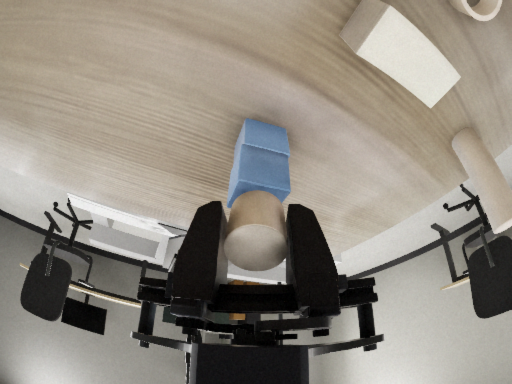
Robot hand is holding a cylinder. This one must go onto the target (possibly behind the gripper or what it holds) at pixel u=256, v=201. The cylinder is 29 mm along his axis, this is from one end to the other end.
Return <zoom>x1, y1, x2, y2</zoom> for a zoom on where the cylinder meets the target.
<zoom>200, 160, 330, 290</zoom>
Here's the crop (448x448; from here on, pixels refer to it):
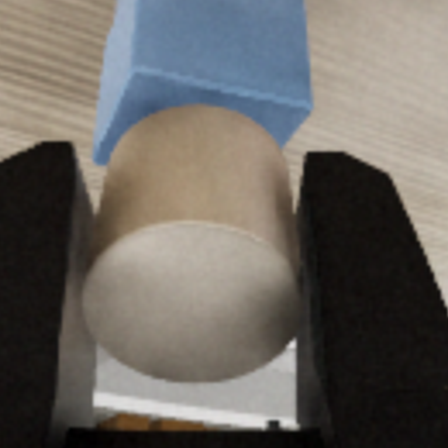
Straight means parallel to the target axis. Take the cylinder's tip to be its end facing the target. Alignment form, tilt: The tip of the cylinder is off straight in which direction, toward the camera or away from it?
The tip is off straight by 26° away from the camera.
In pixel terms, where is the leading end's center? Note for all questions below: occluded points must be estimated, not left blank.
[197, 182]
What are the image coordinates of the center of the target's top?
[196, 141]
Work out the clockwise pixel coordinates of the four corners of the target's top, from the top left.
[130, 73], [317, 111], [248, 195], [88, 167]
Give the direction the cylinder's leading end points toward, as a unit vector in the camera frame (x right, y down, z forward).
[0.03, -0.49, 0.87]
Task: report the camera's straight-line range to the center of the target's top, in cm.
12.6 cm
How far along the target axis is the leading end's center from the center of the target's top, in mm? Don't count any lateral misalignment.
8 mm
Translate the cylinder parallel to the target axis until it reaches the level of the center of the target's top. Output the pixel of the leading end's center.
[198, 141]
